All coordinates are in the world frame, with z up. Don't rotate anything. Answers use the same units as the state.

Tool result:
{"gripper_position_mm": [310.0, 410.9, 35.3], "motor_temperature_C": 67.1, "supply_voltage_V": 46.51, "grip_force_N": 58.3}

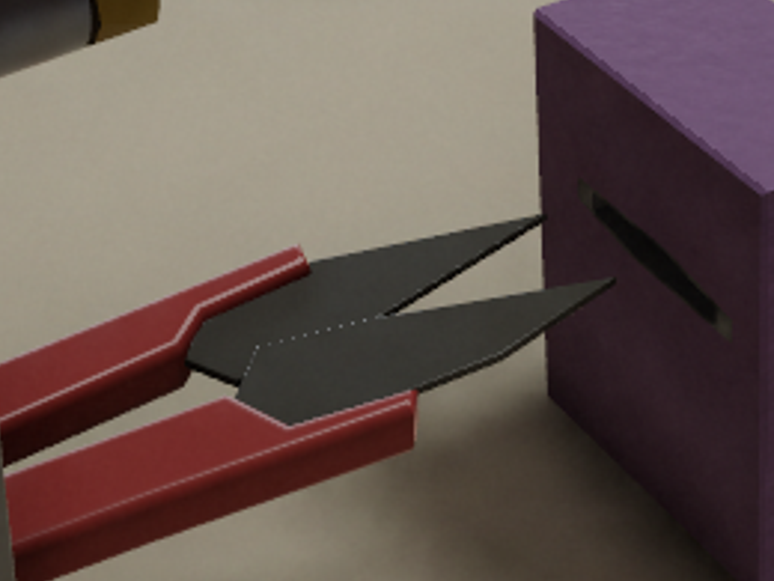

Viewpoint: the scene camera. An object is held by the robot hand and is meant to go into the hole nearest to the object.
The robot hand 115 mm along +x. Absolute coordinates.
[425.0, 410.9, 35.3]
